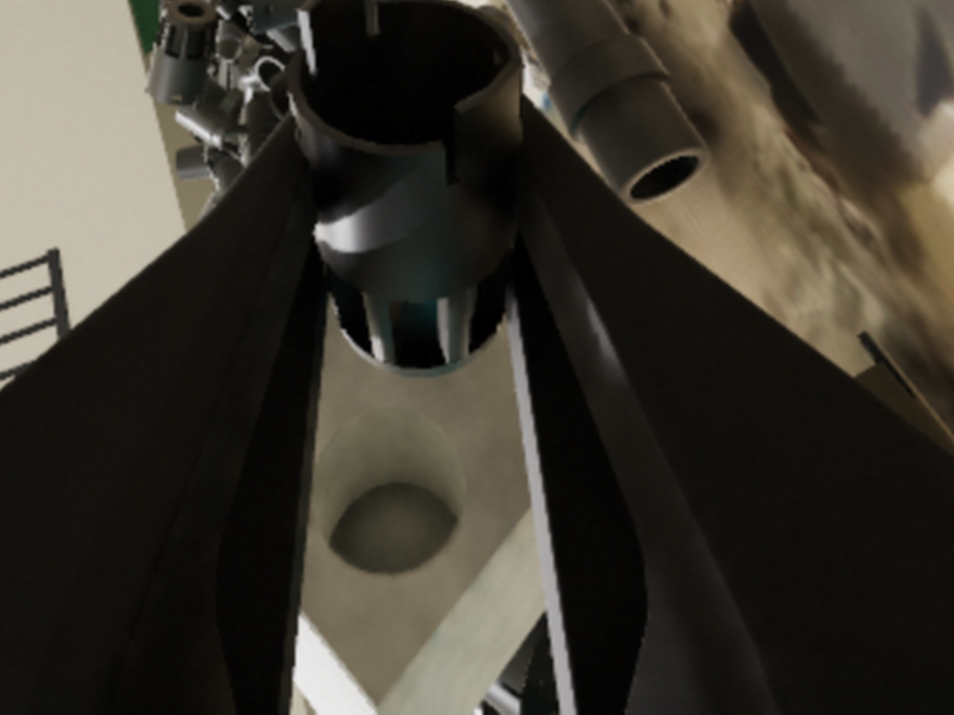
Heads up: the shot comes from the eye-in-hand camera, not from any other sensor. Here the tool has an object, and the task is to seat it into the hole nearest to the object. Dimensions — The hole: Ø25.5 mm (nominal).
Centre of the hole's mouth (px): (388, 484)
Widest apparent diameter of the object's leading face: 171 px
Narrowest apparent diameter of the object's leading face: 152 px
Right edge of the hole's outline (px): (465, 474)
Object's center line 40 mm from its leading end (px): (404, 53)
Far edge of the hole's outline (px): (382, 407)
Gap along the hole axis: 56.1 mm
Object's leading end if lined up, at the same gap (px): (361, 262)
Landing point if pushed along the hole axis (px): (436, 520)
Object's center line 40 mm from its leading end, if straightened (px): (403, 53)

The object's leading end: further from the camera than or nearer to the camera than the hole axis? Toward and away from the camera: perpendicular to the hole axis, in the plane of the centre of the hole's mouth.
Nearer

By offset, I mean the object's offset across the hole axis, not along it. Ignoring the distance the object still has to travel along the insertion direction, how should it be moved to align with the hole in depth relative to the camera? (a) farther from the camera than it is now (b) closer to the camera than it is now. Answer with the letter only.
a

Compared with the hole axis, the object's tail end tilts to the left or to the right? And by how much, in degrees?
Right, 0.3 degrees
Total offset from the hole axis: 9.4 mm
